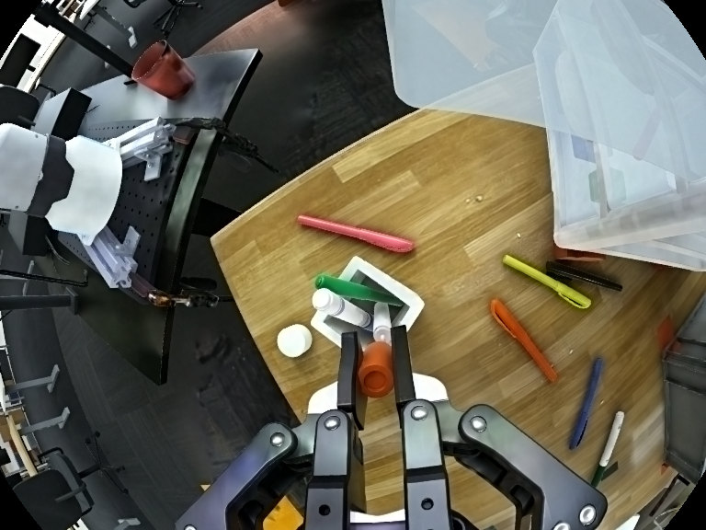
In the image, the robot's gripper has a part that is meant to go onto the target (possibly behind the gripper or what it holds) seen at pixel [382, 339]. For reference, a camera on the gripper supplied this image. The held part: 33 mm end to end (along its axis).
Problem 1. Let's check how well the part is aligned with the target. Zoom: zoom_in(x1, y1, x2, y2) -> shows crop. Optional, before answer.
zoom_in(330, 280, 430, 380)
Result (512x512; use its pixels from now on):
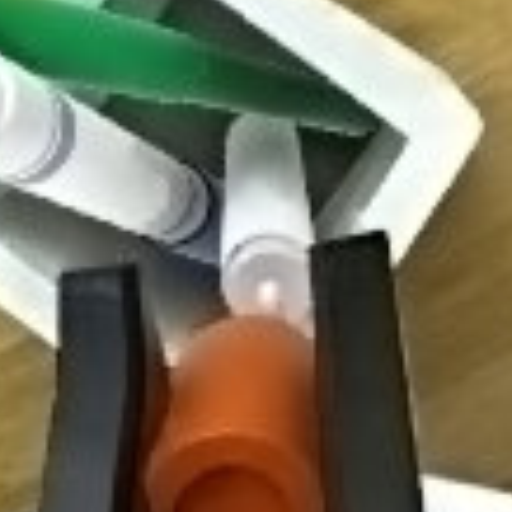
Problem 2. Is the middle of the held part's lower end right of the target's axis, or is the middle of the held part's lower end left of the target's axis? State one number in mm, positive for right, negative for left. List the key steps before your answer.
Leading end at [251, 392], target at [269, 303]
Gap along the axis ≈ 59.9 mm
Pushed straight on, it lands at [284, 274]
Its miss has a component of 14.3 px right
Scale that way ≈ 7.29 px/mm
Offset = 14.3 / 7.29 = 2.0 mm
=> 2.0
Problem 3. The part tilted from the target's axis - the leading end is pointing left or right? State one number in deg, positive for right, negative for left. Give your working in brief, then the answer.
Leading end at [251, 392]
30 mm back along its center line: [234, 506]
If it were straight, that would be at [220, 498]
The difference has a component of 13.2 px right
At about 13.13 px/mm, that's 13.2 / 13.13 = 1.0 mm
Its tail end leans asin(1.0 / 30) = 2° that way, so its leading end points left
=> -2
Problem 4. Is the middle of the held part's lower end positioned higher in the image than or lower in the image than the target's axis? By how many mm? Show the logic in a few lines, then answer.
Leading end at [251, 392], target at [269, 303]
Gap along the axis ≈ 59.9 mm
Pushed straight on, it lands at [284, 274]
Its miss has a component of 29.4 px up in the image
Scale that way ≈ 7.08 px/mm
Offset = 29.4 / 7.08 = 4.2 mm
=> higher, 4.2 mm
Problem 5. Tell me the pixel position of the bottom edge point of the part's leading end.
[249, 469]
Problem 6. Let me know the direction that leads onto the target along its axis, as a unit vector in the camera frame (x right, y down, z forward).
[0.17, 0.05, 0.98]
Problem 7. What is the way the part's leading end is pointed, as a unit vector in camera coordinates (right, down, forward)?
[0.13, 0.03, 0.99]
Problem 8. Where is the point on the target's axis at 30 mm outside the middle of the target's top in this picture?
[253, 357]
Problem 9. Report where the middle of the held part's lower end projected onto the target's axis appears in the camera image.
[230, 432]
